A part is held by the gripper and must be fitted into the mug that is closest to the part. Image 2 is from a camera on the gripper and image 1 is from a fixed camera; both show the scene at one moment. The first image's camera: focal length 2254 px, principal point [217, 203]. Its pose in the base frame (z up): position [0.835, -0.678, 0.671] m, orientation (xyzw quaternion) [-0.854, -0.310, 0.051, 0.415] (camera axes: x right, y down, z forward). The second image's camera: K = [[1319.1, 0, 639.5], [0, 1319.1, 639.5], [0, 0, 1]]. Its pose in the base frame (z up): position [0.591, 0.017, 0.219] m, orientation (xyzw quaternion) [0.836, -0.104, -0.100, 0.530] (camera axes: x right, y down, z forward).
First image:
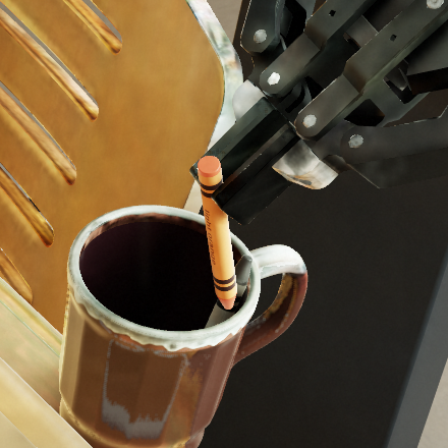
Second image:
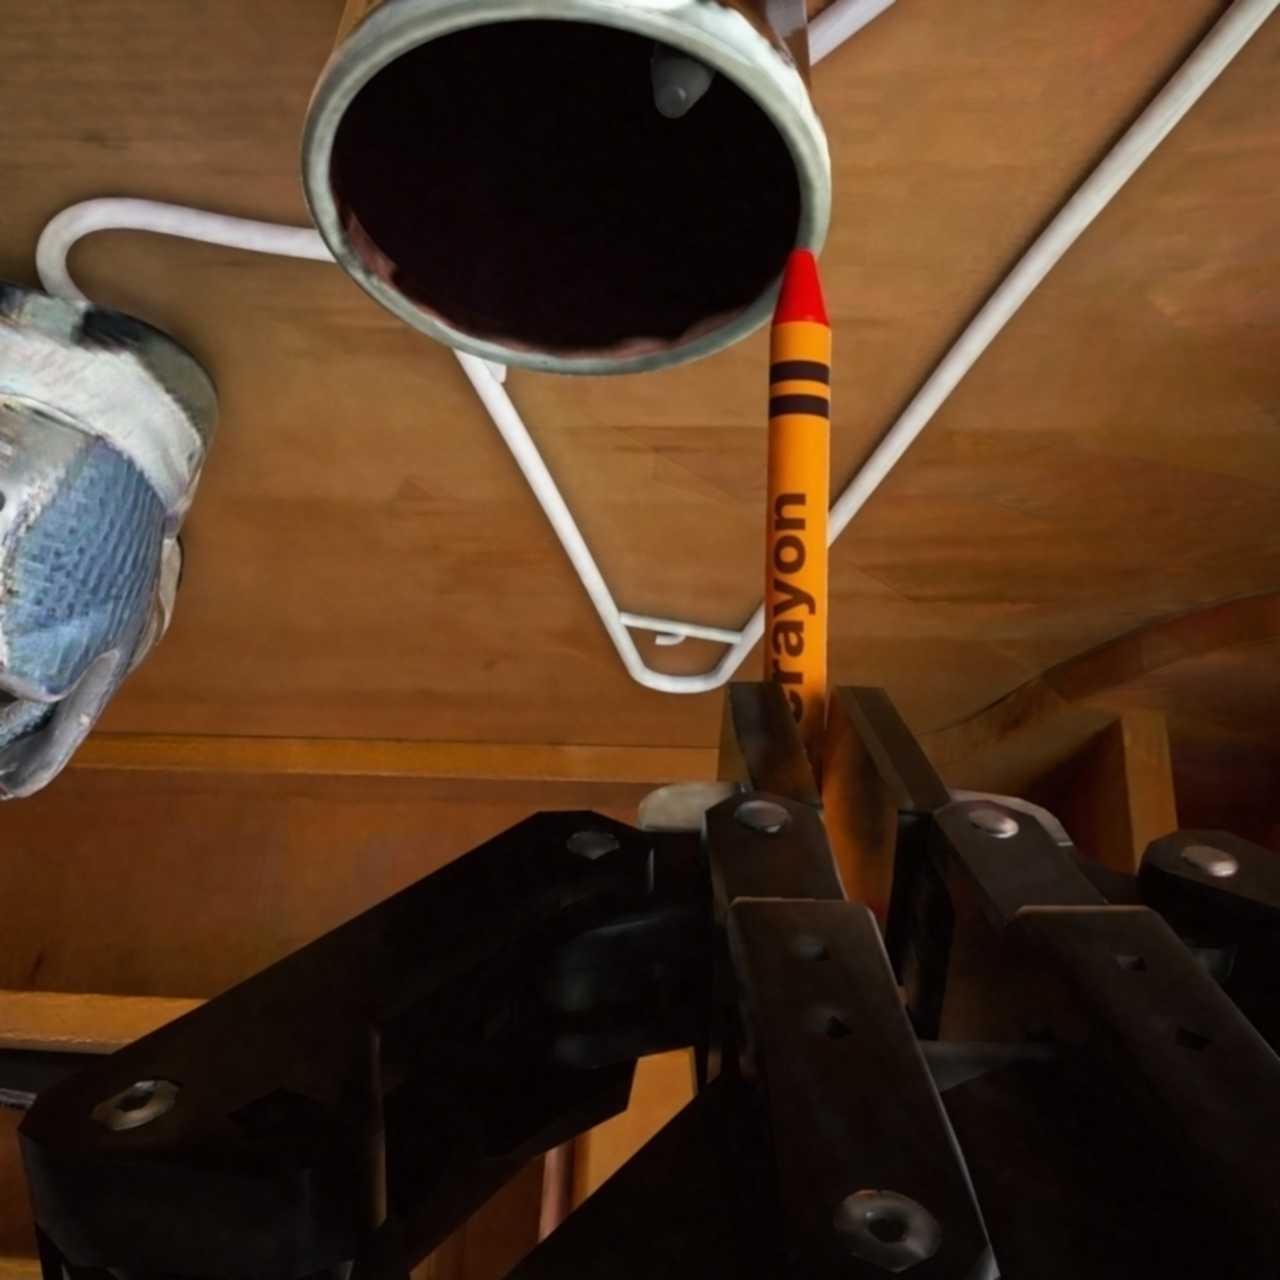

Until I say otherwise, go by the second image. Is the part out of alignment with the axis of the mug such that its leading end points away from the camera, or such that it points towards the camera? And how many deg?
towards, 19°
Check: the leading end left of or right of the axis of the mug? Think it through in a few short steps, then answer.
Leading end at [801, 251], mug at [564, 222]
Gap along the axis ≈ 6.5 mm
Pushed straight in, it lands at [801, 215]
Its miss has a component of 236.3 px right
Scale that way ≈ 7.14 px/mm
Offset = 236.3 / 7.14 = 33.1 mm
Final answer: right
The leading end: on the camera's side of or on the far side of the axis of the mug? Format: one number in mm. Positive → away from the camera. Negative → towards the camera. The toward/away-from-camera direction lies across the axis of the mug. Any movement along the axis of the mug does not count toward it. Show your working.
The second image: leading end at [801, 251], mug at [564, 222]
The first image: leading end at [228, 306], mug at [165, 267]
Let g be the gap along the axis, d the offset away from the second image's camera, and s the offset to the right in the second image
s ≈ 33.1 mm
In the second image it looks -0.2 mm out along the axis: 0.74 g + 0.66 d - 0.08 s = -0.2
In the first image it looks -9.2 mm out along the axis: 0.74 g - 0.48 d - 0.48 s = -9.2
Solving: g = 6.6 mm, d = -3.7 mm
Final answer: -3.7
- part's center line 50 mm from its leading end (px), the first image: [217, 229]
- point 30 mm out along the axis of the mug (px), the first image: [178, 209]
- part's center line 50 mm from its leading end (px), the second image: [795, 615]
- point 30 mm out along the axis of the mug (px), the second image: [546, 398]
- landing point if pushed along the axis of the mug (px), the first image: [225, 318]
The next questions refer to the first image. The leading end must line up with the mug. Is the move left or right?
left
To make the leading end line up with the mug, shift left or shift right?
left
